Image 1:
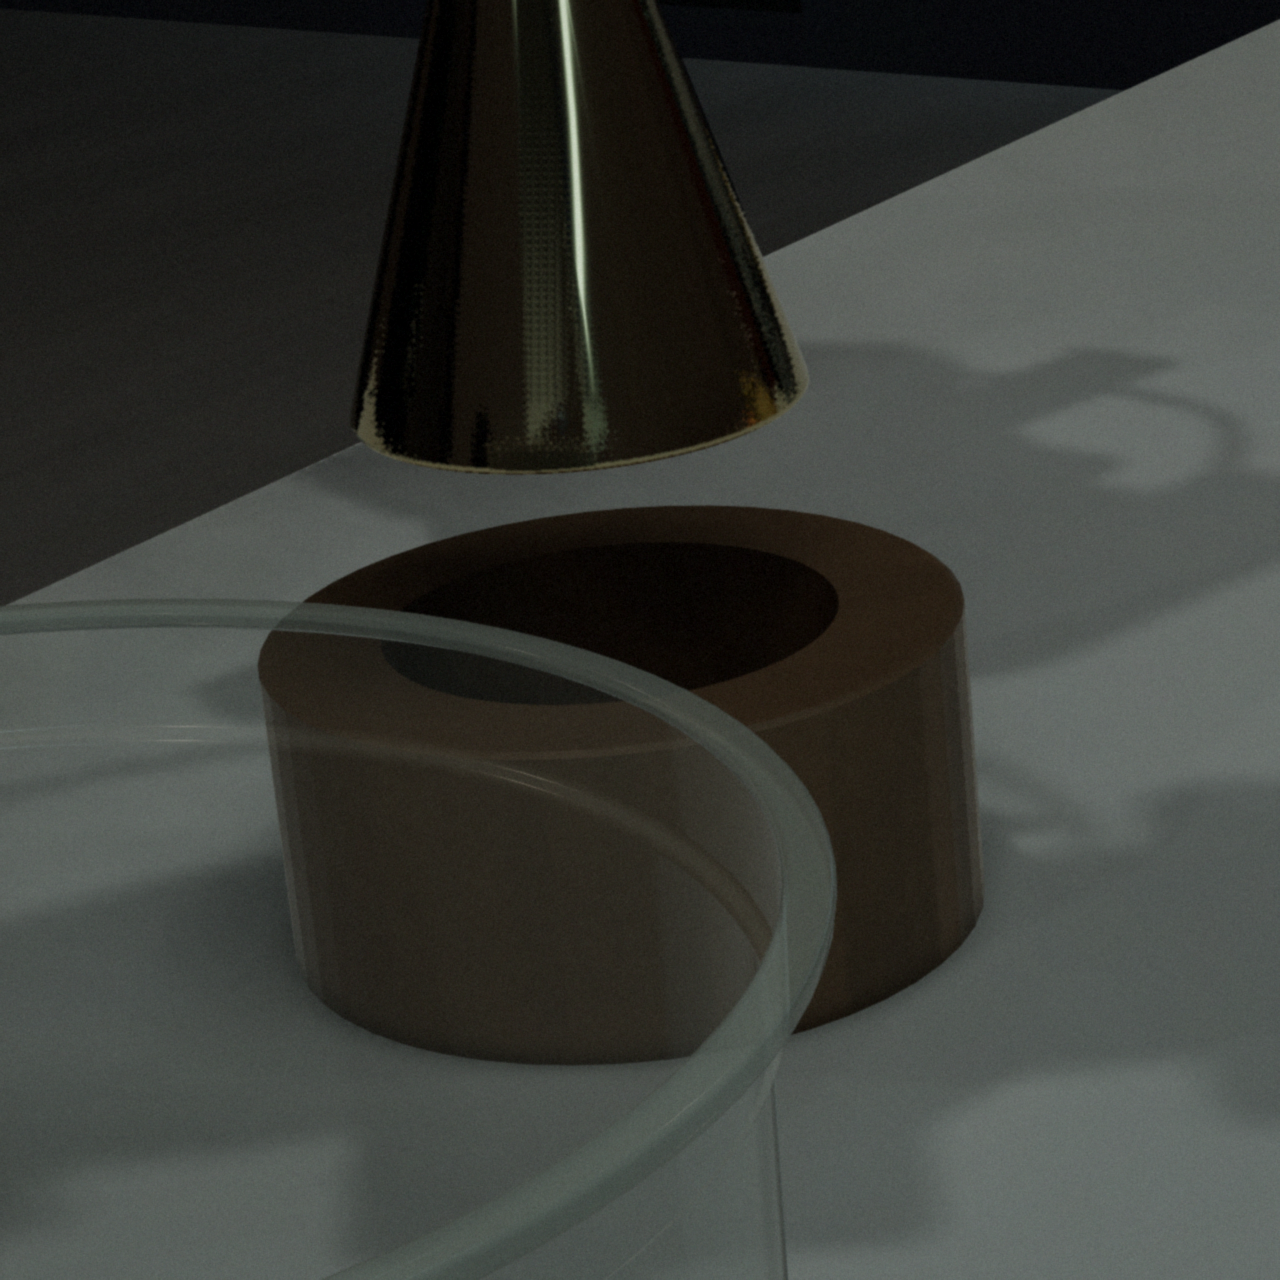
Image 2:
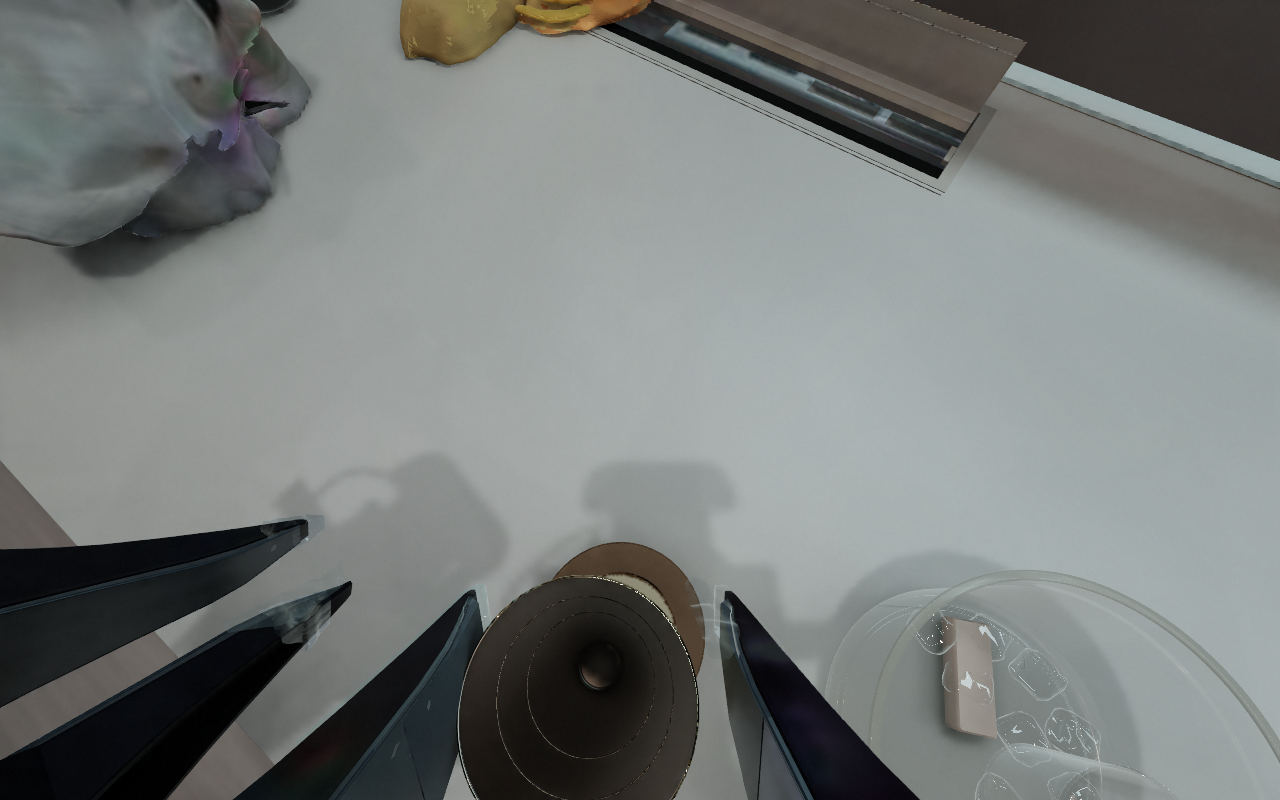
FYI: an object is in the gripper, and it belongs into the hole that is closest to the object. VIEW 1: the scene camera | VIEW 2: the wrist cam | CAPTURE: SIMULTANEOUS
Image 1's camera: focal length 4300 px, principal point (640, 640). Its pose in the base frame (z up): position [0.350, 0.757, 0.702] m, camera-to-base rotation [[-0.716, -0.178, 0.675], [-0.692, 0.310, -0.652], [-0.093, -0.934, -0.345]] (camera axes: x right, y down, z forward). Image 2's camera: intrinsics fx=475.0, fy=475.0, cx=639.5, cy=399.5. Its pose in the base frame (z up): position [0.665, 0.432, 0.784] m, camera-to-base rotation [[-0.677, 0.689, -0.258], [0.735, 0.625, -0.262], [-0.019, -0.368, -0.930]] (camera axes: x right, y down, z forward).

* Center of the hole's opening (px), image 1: (609, 619)
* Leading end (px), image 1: (579, 399)
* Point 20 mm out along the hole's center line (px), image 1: (592, 455)
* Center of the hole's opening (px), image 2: (619, 631)
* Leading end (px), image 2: (616, 638)
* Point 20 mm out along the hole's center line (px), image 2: (616, 634)
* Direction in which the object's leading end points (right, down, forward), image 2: [0.01, 0.37, 0.93]
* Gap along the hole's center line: 27.0 mm
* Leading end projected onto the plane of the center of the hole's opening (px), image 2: (619, 632)
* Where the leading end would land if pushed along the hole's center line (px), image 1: (602, 621)

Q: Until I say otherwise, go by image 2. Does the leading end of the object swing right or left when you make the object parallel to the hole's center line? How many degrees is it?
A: 1° right

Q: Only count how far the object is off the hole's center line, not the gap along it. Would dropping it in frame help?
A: No

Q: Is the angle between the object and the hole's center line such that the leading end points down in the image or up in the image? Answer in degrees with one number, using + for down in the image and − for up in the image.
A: 0

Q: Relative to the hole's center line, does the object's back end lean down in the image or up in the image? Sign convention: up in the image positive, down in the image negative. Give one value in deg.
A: 0

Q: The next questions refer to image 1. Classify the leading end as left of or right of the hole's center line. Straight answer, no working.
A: Left
